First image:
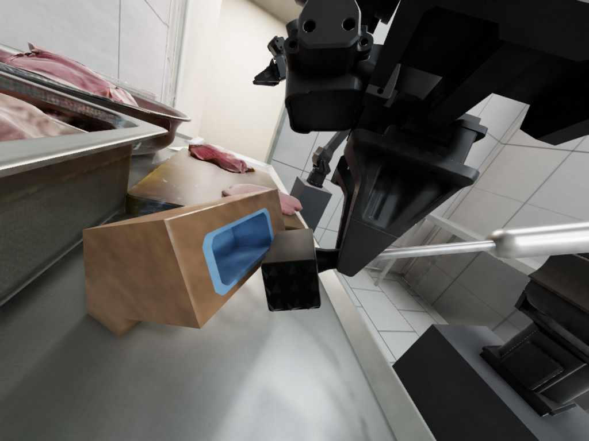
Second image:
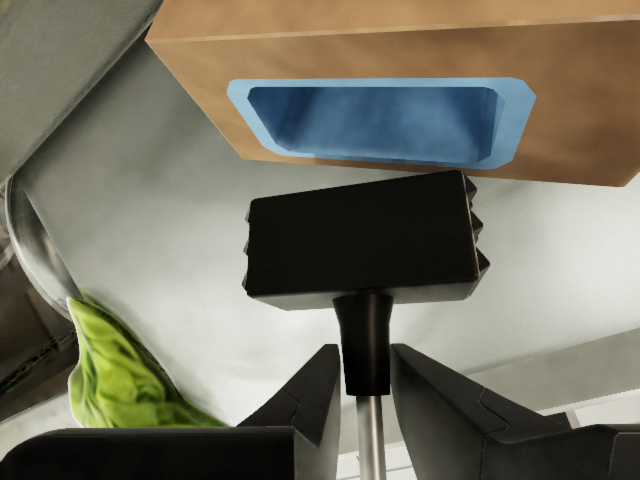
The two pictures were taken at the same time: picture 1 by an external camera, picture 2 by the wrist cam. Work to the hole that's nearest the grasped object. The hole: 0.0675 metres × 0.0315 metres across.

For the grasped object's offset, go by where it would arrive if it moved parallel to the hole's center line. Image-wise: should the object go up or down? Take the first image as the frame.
Up

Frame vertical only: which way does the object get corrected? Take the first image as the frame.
Toward the top

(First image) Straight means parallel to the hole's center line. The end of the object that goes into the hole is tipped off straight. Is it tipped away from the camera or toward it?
toward

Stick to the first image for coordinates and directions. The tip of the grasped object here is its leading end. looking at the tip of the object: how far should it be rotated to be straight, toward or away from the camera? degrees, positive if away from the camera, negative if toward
+15°

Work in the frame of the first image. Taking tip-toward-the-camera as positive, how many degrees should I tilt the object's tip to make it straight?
-15 degrees

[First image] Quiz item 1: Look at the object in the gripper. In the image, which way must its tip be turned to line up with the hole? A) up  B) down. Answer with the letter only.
A

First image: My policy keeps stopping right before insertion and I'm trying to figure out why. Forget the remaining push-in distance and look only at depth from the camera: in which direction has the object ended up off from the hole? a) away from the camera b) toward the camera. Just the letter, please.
a

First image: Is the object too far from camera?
Yes

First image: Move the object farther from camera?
No
